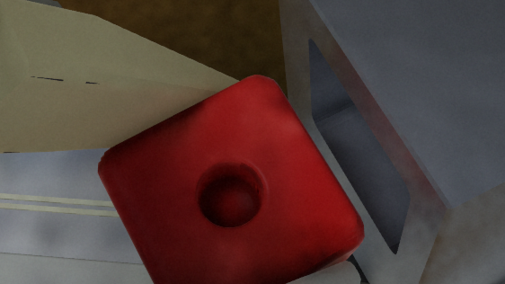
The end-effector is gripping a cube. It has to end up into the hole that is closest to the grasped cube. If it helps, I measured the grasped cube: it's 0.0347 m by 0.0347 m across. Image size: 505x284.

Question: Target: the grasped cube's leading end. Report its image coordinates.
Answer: (309, 171)

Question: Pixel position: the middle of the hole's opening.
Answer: (353, 150)

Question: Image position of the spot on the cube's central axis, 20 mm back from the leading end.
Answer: (216, 222)

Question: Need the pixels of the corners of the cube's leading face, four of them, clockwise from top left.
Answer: (269, 63), (374, 232), (344, 264), (260, 125)

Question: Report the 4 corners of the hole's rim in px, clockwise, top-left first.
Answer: (308, 32), (412, 193), (395, 258), (311, 119)

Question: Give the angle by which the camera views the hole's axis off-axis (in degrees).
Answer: 77

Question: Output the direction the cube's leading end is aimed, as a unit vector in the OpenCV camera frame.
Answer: [0.87, -0.45, 0.21]

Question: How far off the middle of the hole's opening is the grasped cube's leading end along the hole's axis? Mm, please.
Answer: 10 mm

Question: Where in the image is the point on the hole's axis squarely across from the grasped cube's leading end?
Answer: (309, 172)

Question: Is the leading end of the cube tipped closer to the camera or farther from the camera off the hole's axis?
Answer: Farther

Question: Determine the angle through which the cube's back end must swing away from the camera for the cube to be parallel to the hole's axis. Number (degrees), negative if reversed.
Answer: +3

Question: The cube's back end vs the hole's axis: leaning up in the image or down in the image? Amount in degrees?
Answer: 3 degrees down

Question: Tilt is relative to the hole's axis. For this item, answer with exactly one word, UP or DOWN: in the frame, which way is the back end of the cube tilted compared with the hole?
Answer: DOWN

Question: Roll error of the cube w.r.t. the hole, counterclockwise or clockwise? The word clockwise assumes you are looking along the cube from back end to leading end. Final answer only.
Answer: Clockwise

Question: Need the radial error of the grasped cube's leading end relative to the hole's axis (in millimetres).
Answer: 0
